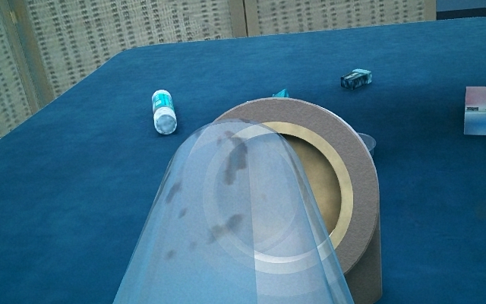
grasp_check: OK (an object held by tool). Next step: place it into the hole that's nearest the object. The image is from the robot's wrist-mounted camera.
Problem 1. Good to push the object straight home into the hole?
Not yet. Swing the object's rear end 14.1 degrees left and 14.1 degrees up in the image, pivoting on its leading end. Shift the object 13.4 mm right and 10.0 mm down in the image. Then push it straight in.
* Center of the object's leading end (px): (235, 185)
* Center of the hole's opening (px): (275, 198)
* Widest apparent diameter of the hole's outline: 131 px
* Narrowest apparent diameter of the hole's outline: 126 px
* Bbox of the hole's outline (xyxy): [213, 133, 341, 262]
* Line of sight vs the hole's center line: 12.8 degrees
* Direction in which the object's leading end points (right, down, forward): [-0.01, -0.28, 0.96]
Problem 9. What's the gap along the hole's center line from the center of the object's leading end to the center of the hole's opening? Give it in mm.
Can't tell exactly when looking along the axis: roughly 13 to 43 mm. A side view would help.
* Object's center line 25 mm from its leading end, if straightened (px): (220, 190)
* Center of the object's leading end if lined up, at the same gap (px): (262, 206)
